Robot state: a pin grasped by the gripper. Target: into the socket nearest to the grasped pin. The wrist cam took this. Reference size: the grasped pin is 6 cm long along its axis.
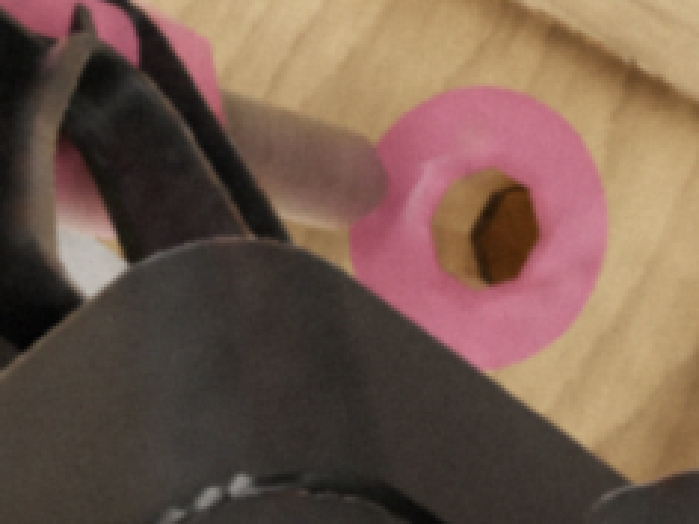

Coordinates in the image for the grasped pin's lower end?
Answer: (362, 184)

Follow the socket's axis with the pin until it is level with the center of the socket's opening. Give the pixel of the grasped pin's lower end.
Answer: (369, 187)

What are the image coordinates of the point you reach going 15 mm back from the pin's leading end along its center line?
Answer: (262, 157)

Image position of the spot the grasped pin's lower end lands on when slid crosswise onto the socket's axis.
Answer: (467, 223)

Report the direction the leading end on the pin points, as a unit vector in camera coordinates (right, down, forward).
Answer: [0.51, 0.31, 0.80]

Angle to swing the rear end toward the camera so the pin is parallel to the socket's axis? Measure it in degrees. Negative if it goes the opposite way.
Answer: 4

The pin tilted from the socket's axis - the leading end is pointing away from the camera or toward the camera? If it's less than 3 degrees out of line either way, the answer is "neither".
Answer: Toward

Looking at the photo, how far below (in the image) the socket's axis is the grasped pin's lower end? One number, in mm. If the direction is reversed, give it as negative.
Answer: -0.3

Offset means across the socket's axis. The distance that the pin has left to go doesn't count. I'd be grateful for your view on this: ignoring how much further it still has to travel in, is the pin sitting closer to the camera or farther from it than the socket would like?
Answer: farther

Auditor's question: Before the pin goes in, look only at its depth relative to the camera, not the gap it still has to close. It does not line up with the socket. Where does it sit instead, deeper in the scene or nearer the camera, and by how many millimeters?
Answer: Deeper in the scene, 9.8 mm

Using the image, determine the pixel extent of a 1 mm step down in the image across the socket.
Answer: 13.0

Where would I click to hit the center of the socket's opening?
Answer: (475, 225)

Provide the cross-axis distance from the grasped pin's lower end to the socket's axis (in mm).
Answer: 9.8 mm
